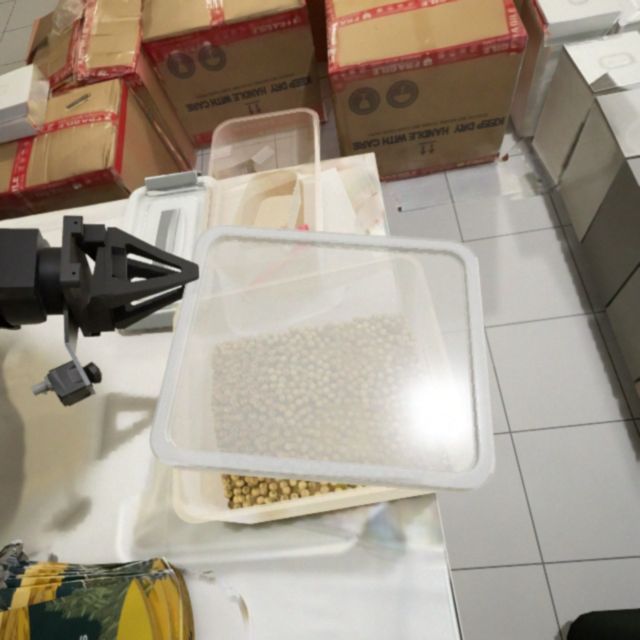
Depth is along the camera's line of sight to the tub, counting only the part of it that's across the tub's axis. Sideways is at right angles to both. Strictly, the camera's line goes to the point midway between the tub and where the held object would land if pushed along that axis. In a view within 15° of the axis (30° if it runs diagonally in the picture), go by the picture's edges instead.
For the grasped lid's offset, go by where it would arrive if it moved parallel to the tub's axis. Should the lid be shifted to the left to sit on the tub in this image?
Yes
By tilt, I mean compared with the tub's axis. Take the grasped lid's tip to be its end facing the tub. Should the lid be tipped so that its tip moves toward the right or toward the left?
Its tip should move toward the right.
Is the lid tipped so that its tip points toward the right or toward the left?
Its tip points toward the left.
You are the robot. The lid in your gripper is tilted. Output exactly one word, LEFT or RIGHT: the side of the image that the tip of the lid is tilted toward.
LEFT
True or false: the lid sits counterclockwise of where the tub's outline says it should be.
False.
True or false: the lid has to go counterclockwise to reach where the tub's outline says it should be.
True.
